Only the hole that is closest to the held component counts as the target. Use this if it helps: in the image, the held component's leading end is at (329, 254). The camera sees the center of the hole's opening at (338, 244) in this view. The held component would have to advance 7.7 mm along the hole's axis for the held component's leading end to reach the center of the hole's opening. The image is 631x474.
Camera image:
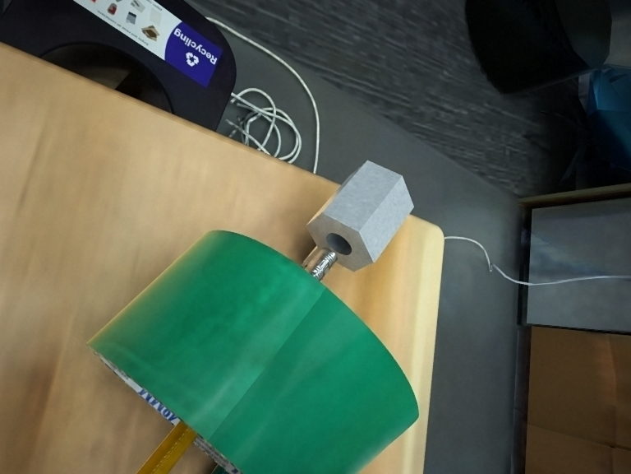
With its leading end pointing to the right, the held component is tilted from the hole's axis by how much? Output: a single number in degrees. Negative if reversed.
0

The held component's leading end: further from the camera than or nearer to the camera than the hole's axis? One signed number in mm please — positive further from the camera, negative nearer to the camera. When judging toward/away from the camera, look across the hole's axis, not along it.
-1.7

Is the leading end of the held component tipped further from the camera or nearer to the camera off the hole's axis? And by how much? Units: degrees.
further, 1°
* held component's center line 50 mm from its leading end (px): (248, 355)
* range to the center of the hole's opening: 17.5 cm
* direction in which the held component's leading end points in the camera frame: [0.56, -0.65, 0.51]
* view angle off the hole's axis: 59°
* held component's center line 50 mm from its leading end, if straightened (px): (248, 356)
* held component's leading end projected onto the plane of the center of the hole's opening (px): (339, 241)
